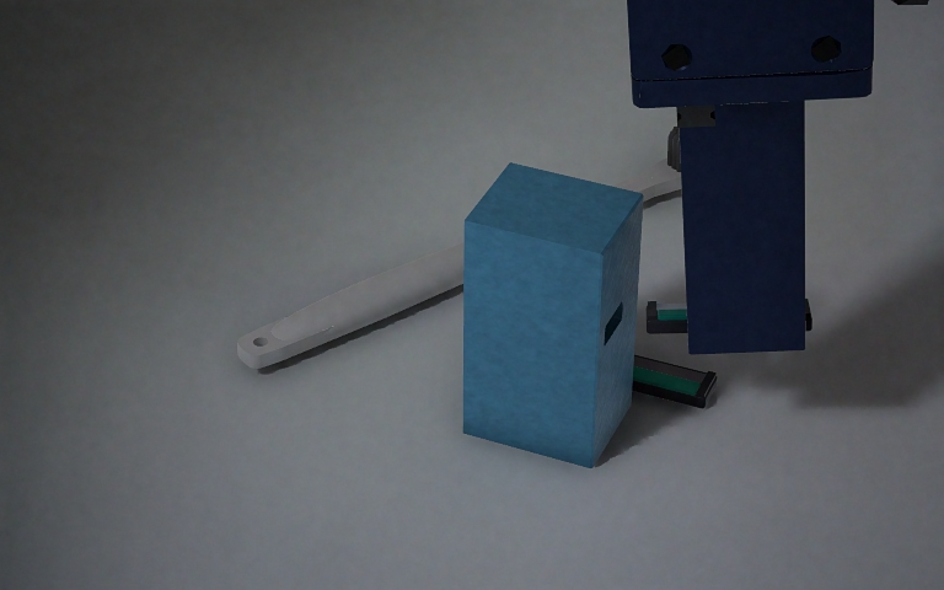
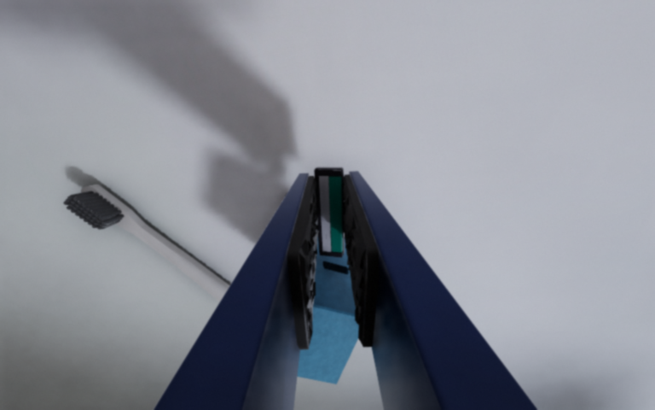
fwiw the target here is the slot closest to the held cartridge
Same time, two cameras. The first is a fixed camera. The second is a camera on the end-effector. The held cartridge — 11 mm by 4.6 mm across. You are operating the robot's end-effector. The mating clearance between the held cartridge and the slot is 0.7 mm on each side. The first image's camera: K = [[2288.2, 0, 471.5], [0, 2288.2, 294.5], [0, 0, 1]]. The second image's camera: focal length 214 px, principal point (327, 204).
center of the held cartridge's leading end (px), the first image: (646, 317)
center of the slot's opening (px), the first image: (613, 323)
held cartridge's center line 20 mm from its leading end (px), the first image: (731, 316)
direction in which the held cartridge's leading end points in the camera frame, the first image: [-1.00, 0.02, 0.08]
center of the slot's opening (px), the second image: (335, 267)
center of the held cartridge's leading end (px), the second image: (331, 254)
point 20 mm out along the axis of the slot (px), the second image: (350, 229)
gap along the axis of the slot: 7 mm
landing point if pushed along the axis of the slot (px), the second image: (327, 266)
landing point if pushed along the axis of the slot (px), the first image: (620, 311)
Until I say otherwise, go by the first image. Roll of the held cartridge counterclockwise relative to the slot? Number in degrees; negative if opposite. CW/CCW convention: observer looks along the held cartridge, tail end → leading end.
-15
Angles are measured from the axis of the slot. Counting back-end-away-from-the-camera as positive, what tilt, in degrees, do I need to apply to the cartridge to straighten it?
-14 degrees
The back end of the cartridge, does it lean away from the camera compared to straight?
Yes
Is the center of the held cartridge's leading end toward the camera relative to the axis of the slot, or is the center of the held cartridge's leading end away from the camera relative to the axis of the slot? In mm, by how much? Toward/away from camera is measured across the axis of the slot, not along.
3 mm away
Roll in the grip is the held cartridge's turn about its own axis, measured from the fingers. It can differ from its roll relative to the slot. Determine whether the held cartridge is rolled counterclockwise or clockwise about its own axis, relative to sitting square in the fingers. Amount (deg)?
14° clockwise
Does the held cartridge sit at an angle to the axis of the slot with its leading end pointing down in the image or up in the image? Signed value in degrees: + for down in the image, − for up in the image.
15
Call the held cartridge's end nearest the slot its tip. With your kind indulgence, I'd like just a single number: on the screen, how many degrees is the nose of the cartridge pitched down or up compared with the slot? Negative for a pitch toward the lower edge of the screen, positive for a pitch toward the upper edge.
-15°
